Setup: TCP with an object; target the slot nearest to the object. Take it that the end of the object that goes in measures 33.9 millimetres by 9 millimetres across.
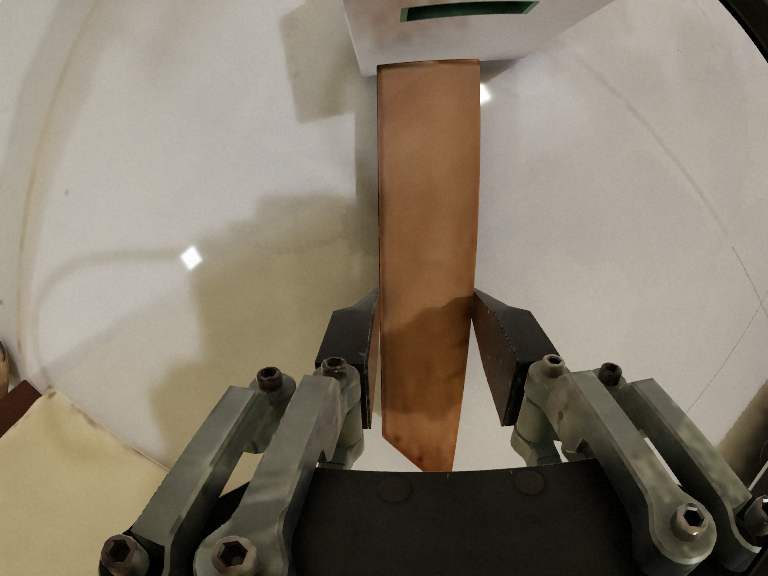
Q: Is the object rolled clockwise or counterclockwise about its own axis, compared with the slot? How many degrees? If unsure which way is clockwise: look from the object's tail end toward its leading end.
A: 14° counterclockwise

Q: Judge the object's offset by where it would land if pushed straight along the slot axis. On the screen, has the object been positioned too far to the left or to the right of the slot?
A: It has been positioned too far to the left.

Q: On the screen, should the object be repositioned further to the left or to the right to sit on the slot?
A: It should be repositioned further to the right.

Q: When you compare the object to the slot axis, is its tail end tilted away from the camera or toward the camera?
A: toward

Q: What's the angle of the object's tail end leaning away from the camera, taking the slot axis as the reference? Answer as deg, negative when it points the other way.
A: -2

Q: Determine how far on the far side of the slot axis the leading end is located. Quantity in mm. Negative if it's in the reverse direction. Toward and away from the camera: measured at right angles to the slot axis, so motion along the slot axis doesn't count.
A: 24

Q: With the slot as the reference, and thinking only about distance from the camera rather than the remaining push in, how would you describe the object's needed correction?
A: Closer to the camera
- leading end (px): (428, 62)
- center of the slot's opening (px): (469, 8)
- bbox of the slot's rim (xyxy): [406, 1, 533, 21]
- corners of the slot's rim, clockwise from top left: (408, 8), (533, 1), (521, 13), (406, 21)
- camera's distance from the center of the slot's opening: 10.9 cm
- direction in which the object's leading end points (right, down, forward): [-0.01, -0.94, -0.34]
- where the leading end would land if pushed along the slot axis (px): (424, 41)
